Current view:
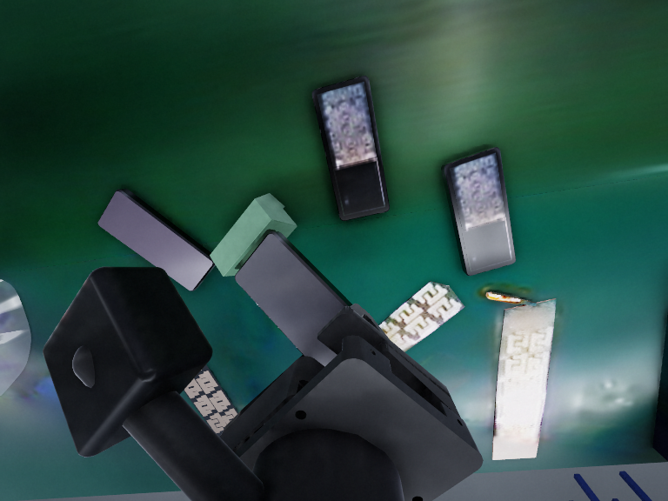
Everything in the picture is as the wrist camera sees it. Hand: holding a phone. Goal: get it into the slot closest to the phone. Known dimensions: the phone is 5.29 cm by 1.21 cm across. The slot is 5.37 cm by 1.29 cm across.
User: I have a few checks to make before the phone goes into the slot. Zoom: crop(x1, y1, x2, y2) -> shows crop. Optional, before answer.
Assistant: crop(120, 140, 350, 370)
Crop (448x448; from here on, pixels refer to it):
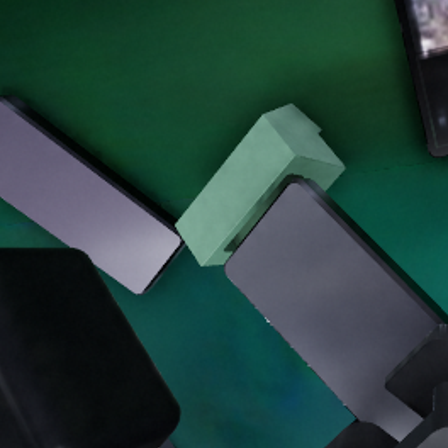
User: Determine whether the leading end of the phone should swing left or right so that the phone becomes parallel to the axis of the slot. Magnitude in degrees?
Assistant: 7 degrees right
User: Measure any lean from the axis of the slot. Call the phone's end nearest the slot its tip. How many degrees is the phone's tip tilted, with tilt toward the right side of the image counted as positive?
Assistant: -7°
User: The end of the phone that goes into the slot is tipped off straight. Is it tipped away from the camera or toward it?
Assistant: toward
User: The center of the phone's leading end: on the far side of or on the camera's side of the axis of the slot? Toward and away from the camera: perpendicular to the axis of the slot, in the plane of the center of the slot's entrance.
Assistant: camera's side
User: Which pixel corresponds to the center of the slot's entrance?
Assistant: (263, 214)
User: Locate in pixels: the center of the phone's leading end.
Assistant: (262, 221)
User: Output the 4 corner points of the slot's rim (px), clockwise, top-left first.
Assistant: (288, 172), (305, 176), (240, 251), (221, 252)
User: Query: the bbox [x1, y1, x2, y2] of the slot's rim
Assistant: [221, 172, 305, 252]
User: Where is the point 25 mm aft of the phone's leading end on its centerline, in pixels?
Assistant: (303, 264)
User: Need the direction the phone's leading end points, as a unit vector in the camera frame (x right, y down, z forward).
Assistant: [-0.71, -0.69, 0.17]
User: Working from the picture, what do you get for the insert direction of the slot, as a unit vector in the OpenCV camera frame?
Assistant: [-0.62, -0.72, 0.31]
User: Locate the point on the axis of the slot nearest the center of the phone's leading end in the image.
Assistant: (286, 246)
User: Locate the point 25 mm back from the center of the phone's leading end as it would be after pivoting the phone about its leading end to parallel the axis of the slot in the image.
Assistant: (295, 267)
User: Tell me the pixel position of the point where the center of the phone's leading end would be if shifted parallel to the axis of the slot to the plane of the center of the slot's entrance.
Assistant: (236, 185)
